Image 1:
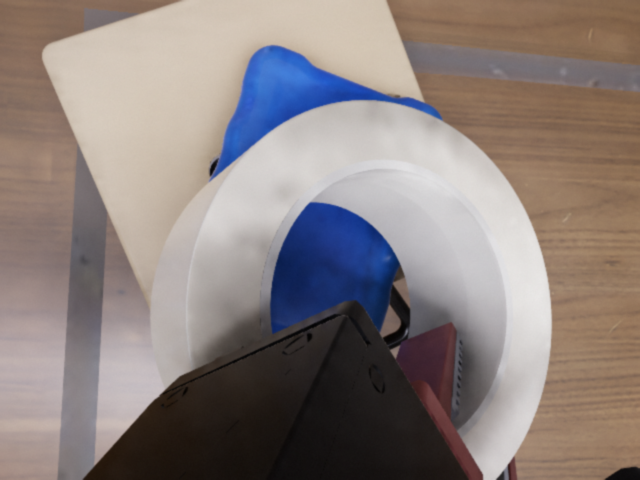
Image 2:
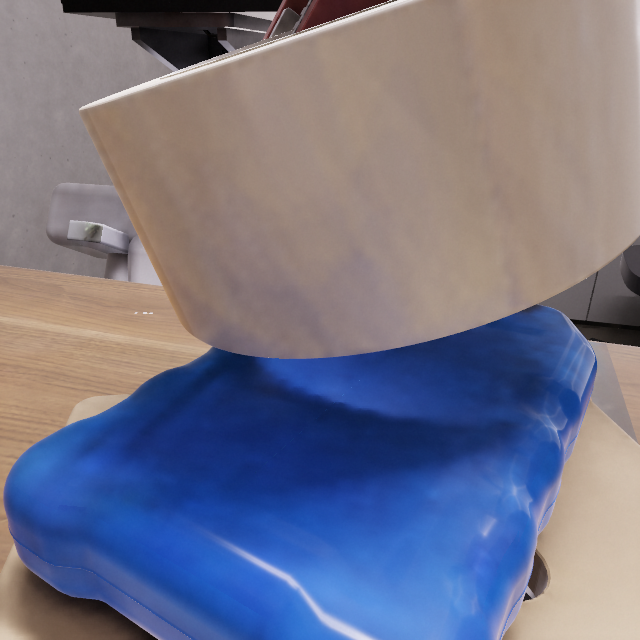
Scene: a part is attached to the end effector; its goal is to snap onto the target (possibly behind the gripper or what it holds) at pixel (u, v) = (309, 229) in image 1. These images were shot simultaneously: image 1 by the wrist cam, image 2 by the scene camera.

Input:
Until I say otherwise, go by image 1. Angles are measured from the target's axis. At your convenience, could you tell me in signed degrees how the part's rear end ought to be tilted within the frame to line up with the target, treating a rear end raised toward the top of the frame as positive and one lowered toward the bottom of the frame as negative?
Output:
-8°

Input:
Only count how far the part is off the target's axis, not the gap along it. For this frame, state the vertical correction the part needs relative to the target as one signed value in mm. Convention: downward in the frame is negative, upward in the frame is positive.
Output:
+29.4 mm

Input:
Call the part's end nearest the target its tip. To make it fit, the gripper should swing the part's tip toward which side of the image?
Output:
Right

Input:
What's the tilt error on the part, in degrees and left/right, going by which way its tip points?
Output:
16° left
